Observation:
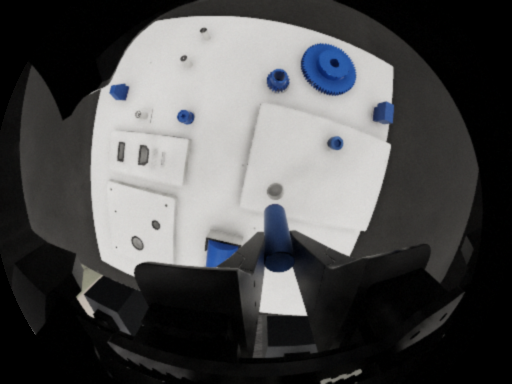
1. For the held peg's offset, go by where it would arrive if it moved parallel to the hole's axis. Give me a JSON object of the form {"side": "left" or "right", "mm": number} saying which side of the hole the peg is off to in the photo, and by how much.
{"side": "left", "mm": 4.5}

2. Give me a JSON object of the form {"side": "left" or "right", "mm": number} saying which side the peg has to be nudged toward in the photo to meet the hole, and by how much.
{"side": "right", "mm": 4.5}

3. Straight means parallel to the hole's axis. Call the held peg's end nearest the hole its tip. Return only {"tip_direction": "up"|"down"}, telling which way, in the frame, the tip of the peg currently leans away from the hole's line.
{"tip_direction": "up"}

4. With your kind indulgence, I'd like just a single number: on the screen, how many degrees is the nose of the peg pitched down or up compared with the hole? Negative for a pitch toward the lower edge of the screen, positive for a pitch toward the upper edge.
+11°

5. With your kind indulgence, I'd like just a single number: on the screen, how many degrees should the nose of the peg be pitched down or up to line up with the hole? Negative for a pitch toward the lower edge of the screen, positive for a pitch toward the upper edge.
-11°

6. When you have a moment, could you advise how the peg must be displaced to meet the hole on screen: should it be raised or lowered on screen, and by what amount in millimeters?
Raised, 5.2 mm

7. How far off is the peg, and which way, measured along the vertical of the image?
5.2 mm toward the bottom
